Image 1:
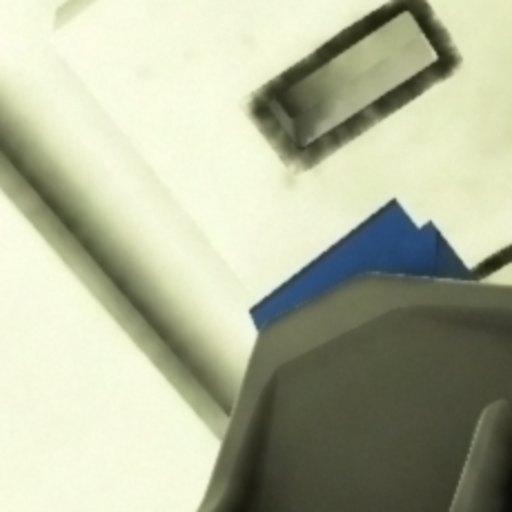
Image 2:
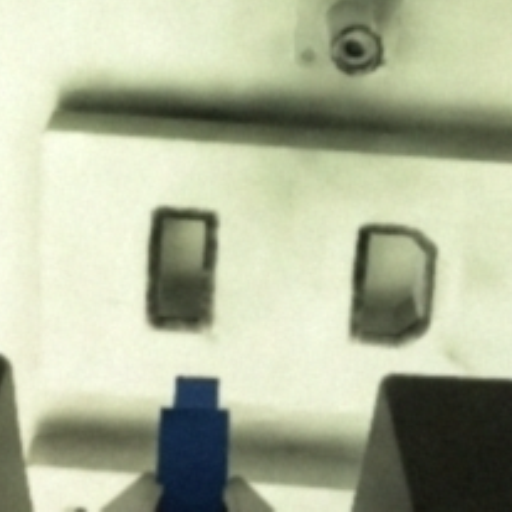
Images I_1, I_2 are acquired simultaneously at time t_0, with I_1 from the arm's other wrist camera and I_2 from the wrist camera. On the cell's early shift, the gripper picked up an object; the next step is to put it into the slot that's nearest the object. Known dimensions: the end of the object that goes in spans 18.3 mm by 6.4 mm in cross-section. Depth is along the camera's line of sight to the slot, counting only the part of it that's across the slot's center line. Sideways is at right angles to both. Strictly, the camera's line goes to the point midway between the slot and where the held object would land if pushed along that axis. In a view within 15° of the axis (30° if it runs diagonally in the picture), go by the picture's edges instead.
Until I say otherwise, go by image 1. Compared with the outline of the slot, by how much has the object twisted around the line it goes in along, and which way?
Anticlockwise, 3°.
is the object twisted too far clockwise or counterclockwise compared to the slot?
counterclockwise
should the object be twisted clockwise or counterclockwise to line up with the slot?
clockwise
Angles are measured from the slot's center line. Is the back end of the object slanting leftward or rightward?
It slants rightward.
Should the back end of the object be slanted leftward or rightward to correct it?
It should be slanted leftward.
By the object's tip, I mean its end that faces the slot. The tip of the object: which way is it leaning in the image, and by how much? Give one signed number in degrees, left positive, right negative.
7°
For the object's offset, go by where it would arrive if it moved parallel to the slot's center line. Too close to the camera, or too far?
Too far.
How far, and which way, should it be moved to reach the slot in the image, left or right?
8.0 mm right
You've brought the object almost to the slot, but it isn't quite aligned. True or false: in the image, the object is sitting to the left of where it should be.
True
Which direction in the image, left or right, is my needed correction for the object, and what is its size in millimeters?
Right, 8.0 mm
